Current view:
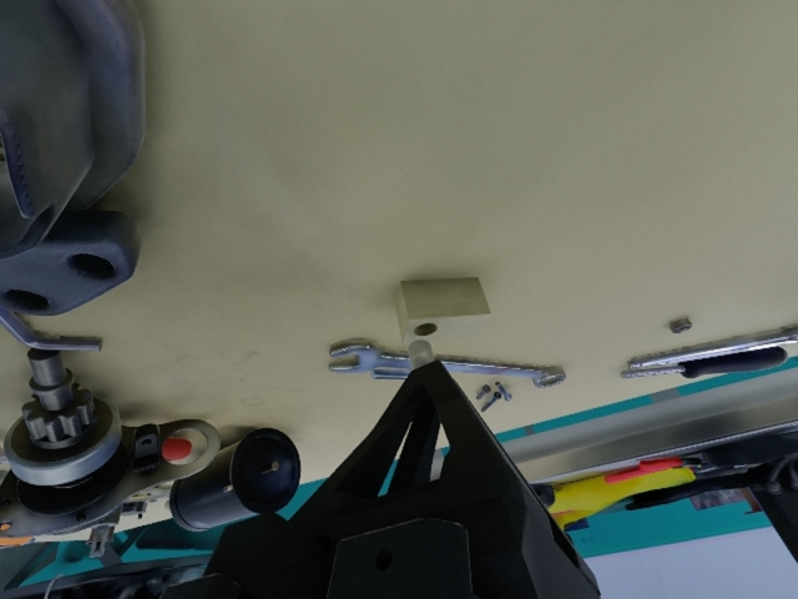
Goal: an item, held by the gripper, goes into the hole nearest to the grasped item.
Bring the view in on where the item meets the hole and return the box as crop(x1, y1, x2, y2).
crop(330, 290, 460, 420)
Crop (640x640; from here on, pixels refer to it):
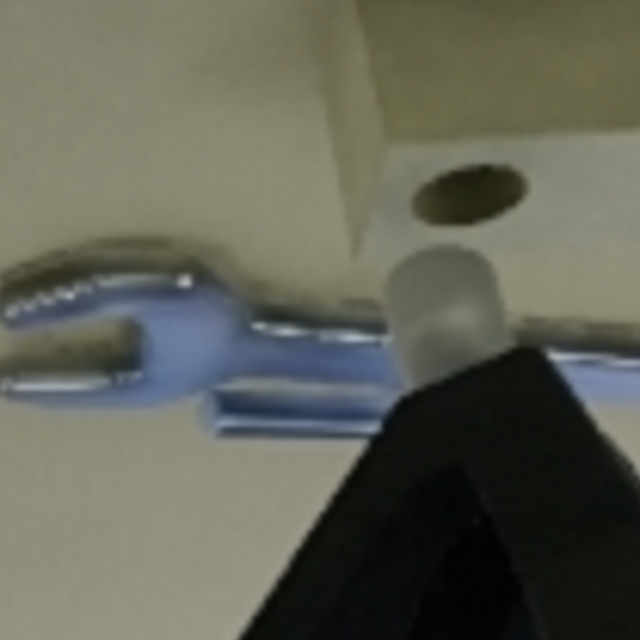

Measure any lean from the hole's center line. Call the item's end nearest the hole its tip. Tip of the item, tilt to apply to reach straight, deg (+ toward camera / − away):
21°

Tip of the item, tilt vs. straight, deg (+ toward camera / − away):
-21°

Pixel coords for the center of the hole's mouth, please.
(469, 197)

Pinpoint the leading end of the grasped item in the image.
(440, 287)

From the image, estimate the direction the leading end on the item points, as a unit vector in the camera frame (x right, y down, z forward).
[-0.10, -0.56, 0.82]

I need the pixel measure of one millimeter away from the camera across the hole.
4.9

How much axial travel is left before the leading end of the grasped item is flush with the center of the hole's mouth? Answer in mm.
9 mm

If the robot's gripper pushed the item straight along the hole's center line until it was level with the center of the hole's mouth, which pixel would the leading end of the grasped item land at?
(422, 207)
